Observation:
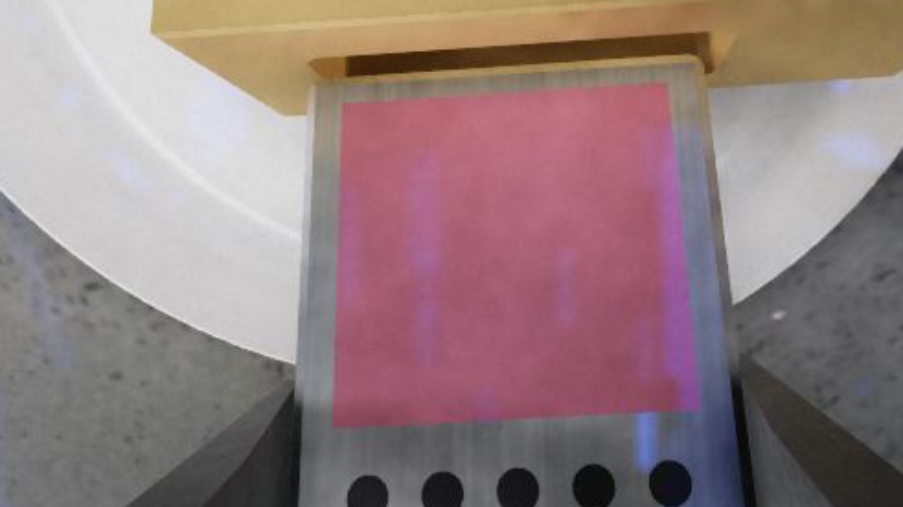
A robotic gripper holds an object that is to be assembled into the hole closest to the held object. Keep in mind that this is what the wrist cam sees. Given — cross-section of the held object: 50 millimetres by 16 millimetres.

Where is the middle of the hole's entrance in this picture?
[525, 68]

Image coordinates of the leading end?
[509, 82]

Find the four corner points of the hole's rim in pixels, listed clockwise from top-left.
[300, 59], [741, 29], [711, 76], [348, 100]

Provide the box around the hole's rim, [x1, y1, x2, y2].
[300, 29, 741, 100]

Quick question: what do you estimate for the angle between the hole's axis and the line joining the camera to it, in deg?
71°

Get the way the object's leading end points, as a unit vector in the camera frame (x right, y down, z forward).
[-0.05, -0.96, 0.26]

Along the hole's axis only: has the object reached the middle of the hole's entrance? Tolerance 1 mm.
yes

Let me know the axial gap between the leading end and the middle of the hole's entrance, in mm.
0.3 mm

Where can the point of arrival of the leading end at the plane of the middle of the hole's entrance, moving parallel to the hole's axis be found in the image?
[509, 80]

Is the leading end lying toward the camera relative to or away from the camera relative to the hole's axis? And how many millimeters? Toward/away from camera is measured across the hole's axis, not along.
away, 4.7 mm

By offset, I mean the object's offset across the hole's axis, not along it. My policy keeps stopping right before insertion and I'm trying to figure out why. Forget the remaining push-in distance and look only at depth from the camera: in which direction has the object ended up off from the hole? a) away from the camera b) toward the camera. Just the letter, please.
a
